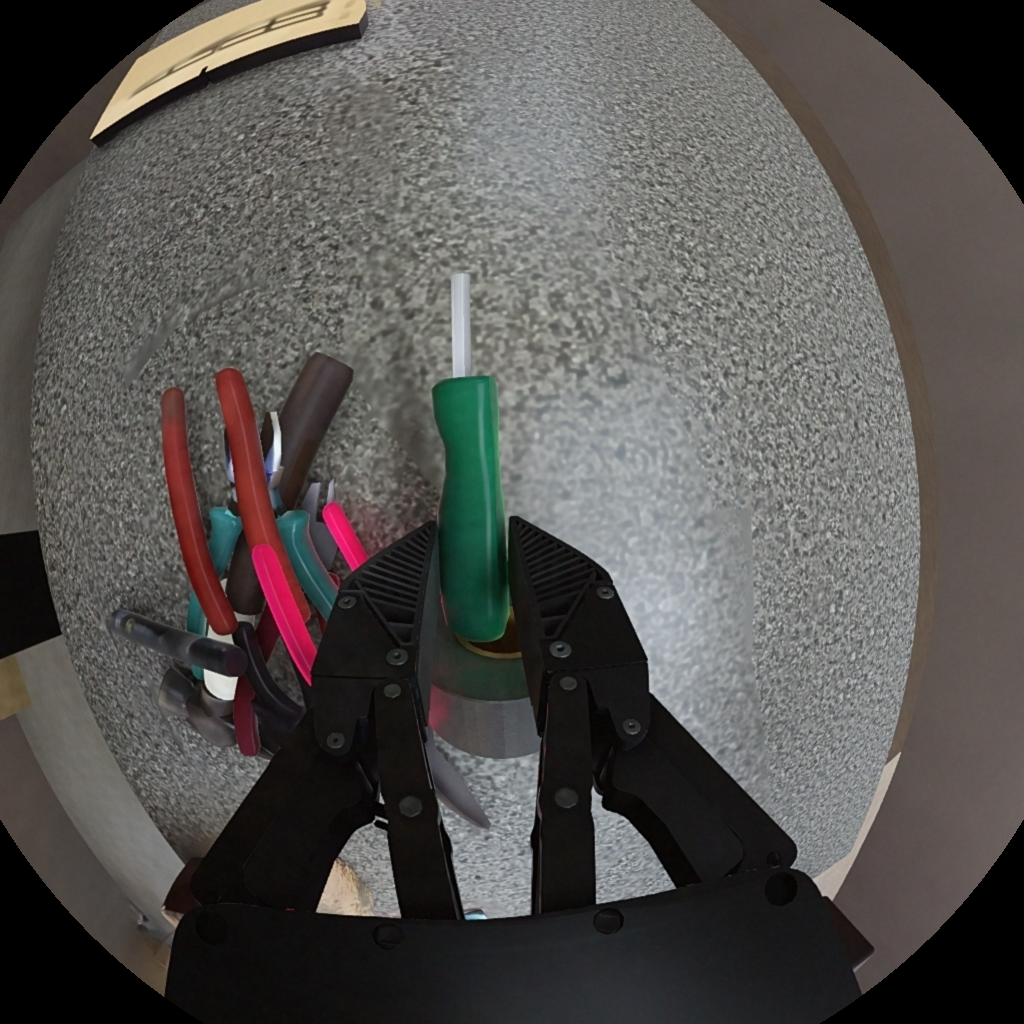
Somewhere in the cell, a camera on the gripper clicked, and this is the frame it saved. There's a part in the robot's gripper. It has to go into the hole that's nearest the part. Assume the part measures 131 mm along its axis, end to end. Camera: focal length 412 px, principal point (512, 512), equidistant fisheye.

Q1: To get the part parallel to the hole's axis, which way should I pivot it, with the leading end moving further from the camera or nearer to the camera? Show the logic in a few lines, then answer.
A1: If it were straight, the part would be seen about 47° from end-on
It's seen about 59° from end-on
Its tail end leans 59 - 47 = 12° further from the camera, so its leading end points nearer to the camera
=> further
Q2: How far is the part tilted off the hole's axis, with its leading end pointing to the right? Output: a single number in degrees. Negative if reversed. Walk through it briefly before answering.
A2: Leading end at (481, 635)
50 mm back along its center line: (472, 509)
If it were straight, that would be at (474, 520)
The difference has a component of 1.7 px to the left
At about 3.0 px/mm, that's 1.7 / 3.0 = 0.6 mm
Its tail end leans asin(0.6 / 50) = 1° that way, so its leading end points to the right
=> 1
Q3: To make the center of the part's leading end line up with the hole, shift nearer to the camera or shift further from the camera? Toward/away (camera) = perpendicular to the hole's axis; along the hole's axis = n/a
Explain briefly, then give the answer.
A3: Leading end at (481, 635), hole at (499, 630)
Gap along the axis ≈ 1.8 mm
Pushed straight in, it lands at (481, 638)
Its miss has a component of 7.7 px nearer to the camera
Scale that way ≈ 1.72 px/mm
Offset = 7.7 / 1.72 = 4.5 mm
=> further
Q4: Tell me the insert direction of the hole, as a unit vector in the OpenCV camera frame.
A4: [0.01, 0.90, 0.44]
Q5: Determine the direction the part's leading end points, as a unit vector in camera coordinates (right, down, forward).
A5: [0.04, 0.97, 0.25]
